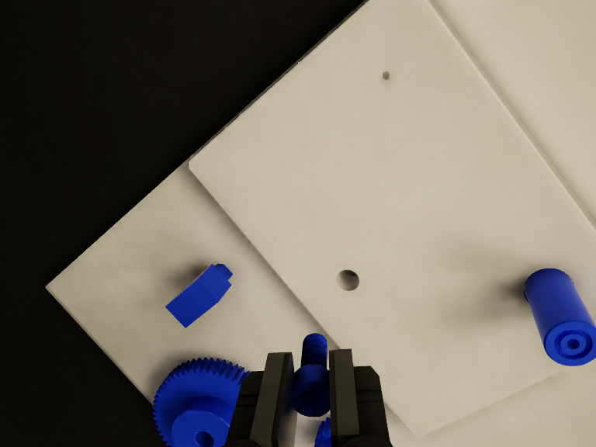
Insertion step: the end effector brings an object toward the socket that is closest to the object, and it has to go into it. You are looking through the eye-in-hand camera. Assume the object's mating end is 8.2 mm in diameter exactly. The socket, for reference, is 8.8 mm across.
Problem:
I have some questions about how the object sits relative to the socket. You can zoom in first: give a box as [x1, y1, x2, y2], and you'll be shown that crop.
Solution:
[200, 247, 400, 447]
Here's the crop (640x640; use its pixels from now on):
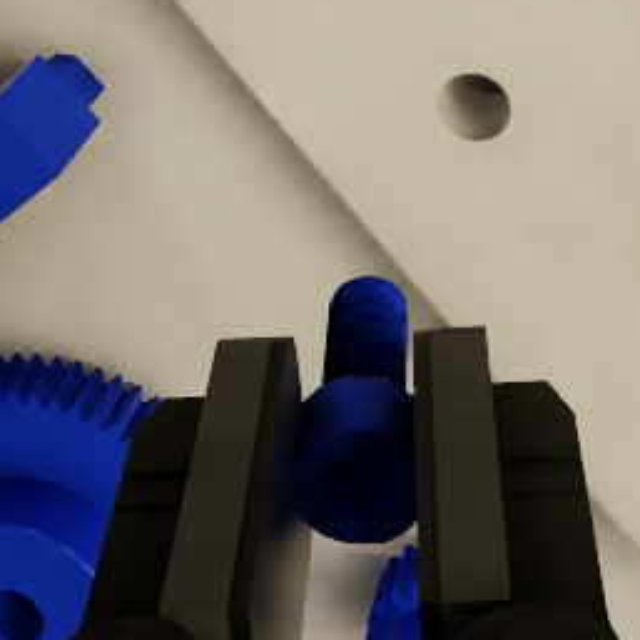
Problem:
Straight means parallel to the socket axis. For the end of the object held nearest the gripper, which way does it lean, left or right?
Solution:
right
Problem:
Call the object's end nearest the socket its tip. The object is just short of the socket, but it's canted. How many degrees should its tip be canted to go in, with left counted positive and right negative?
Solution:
-9.7°
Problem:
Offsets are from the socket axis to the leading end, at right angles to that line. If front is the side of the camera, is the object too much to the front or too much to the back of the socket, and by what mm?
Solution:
Too much to the back, 6.7 mm.
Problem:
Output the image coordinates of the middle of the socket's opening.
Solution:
(472, 108)
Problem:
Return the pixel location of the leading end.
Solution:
(368, 309)
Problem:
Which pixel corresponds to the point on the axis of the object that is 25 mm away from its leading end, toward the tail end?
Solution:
(359, 463)
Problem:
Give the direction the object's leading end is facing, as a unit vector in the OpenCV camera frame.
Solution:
[0.06, -0.35, 0.93]
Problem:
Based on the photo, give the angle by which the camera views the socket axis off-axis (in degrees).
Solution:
27.2°
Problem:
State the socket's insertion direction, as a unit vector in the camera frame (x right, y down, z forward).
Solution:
[0.23, -0.34, 0.91]
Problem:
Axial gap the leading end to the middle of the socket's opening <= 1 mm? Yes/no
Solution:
No
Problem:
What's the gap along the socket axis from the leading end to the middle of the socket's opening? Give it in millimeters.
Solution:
38.1 mm
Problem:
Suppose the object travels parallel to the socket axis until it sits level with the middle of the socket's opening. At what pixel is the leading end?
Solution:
(431, 143)
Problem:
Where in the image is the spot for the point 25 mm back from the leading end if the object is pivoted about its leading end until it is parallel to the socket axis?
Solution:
(312, 457)
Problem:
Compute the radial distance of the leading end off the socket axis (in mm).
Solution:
7.5 mm
